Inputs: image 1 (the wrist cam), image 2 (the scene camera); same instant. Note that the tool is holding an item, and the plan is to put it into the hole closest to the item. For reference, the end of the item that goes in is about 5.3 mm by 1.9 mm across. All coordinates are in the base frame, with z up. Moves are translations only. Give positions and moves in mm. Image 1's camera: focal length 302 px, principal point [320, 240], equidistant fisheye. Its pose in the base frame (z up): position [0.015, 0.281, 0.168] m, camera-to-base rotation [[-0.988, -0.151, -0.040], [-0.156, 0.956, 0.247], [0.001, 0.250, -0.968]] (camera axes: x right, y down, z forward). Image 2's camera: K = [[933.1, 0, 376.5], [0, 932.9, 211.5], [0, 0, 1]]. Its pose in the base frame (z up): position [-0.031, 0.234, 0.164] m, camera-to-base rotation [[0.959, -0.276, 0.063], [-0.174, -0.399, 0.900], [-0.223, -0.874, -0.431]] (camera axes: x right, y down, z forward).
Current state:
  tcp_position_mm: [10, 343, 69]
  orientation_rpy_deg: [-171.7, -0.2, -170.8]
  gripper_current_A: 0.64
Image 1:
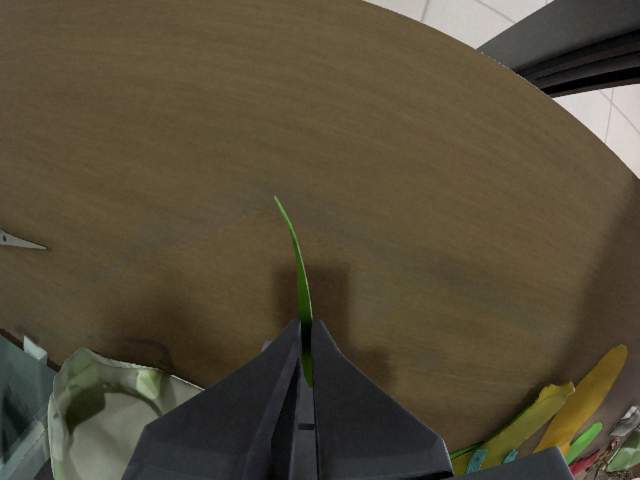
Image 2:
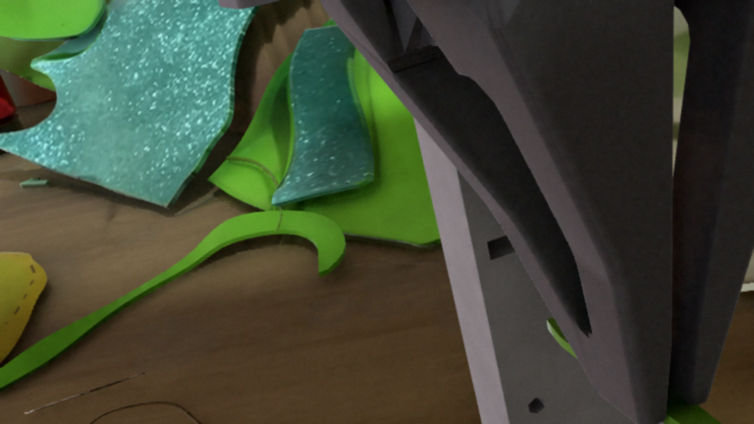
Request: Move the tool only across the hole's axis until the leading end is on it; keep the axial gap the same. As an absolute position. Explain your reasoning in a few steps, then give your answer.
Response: Now at [10, 343, 69]
Move by [2, 0, 5]
x: 10 + 2 = 12
y: 343 + 0 = 343
z: 69 + 5 = 74
So: [12, 343, 74]

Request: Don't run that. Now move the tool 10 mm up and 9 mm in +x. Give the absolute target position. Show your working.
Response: Now at [10, 343, 69]
Move by [9, 0, 10]
x: 10 + 9 = 19
y: 343 + 0 = 343
z: 69 + 10 = 79
So: [19, 343, 79]
